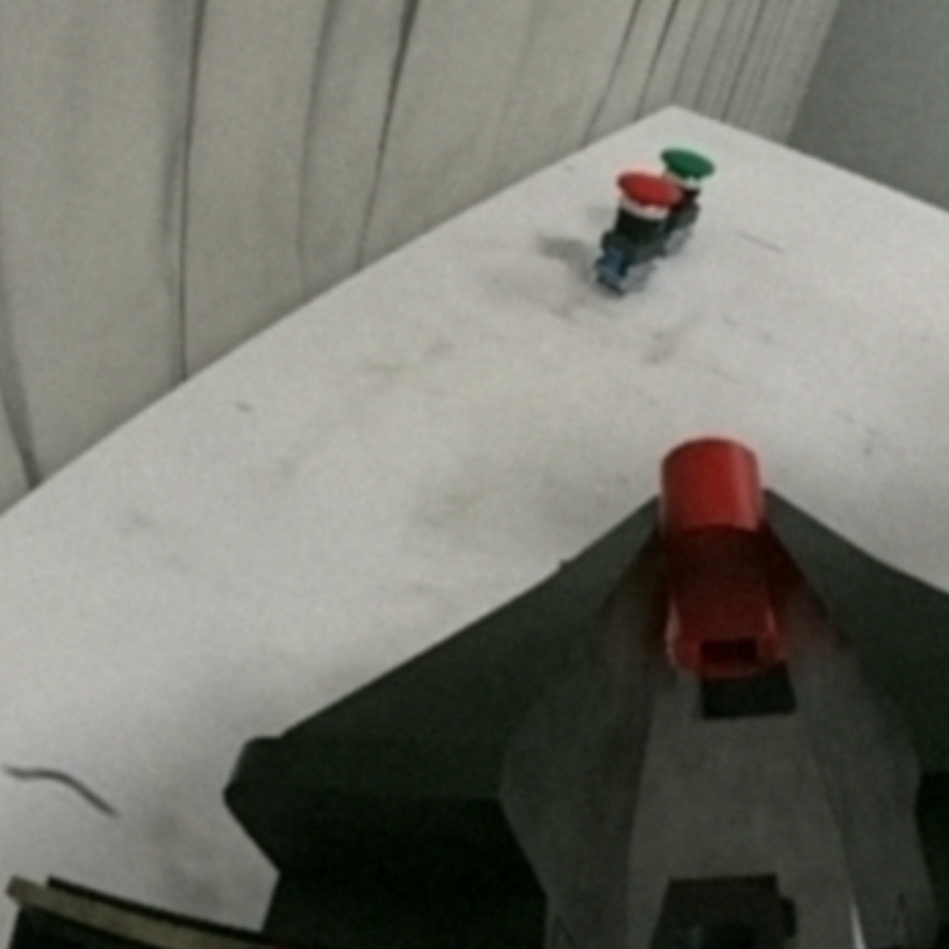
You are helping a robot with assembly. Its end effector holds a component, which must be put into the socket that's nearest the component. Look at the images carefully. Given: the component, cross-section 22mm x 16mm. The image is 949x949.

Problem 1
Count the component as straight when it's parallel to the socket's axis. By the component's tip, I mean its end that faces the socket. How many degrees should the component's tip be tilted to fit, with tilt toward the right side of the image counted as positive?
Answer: 6°
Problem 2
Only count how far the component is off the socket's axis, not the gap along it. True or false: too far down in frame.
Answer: False
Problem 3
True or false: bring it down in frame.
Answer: True
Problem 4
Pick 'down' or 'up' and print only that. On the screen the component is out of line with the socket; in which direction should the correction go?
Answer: down
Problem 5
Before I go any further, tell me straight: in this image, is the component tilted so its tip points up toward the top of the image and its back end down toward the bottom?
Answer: No
